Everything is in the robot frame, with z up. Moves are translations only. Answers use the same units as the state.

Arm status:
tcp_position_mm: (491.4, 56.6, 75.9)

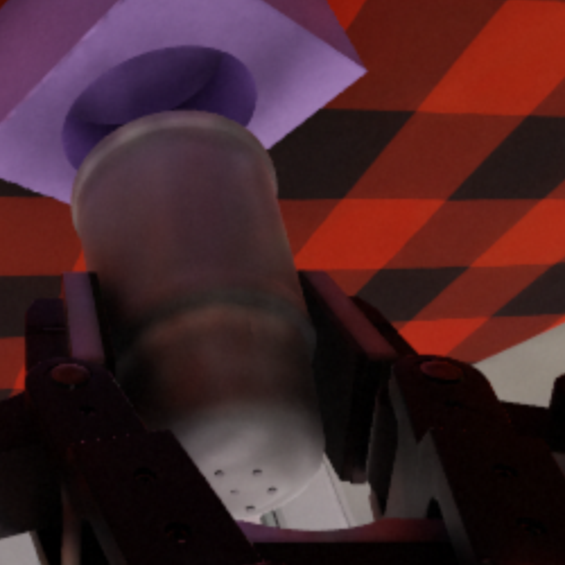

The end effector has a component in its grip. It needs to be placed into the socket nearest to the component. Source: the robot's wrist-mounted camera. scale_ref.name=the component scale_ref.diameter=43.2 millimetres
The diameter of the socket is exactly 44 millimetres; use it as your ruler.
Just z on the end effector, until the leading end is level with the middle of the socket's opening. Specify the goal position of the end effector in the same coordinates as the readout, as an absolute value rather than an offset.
(491.4, 56.6, 59.4)

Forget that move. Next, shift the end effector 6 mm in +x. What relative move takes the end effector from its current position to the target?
(6.0, 0.0, 0.0)
